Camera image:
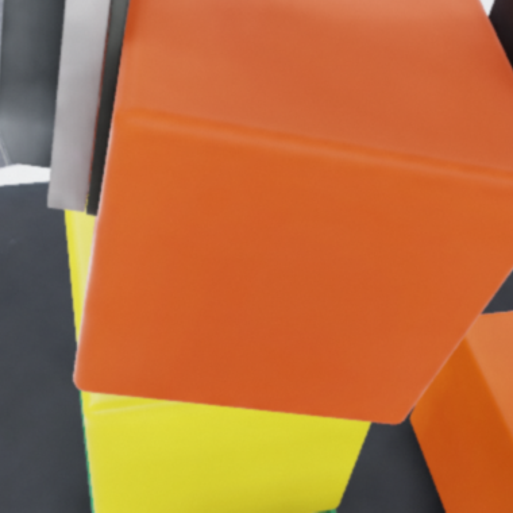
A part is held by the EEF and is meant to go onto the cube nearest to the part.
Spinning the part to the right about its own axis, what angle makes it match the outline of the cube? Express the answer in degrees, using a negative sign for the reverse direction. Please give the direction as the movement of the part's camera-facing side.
11

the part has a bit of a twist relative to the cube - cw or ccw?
cw

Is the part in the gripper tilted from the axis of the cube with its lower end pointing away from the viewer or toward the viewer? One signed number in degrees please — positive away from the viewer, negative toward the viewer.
-1

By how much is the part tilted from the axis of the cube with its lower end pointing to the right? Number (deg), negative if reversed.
-9

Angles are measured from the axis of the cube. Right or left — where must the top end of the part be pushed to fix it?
It must be pushed to the left.

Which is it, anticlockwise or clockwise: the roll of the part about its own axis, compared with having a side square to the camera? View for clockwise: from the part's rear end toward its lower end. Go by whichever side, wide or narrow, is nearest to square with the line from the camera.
anticlockwise

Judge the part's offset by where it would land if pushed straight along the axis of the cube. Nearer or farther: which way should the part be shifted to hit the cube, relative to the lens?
Farther

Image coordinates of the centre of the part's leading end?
(238, 283)

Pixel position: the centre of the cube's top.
(215, 275)

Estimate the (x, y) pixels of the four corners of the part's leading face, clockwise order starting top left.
(102, 162), (359, 203), (402, 430), (70, 396)

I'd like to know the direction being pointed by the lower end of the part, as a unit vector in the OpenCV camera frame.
[-0.23, 0.68, 0.70]

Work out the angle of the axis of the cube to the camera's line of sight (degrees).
41

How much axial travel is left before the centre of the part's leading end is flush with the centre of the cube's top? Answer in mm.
4.5 mm

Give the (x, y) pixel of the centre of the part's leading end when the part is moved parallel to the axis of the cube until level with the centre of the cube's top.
(236, 301)

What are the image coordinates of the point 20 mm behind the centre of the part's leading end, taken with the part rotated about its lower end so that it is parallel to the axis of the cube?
(249, 196)

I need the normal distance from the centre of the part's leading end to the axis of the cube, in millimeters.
6.8
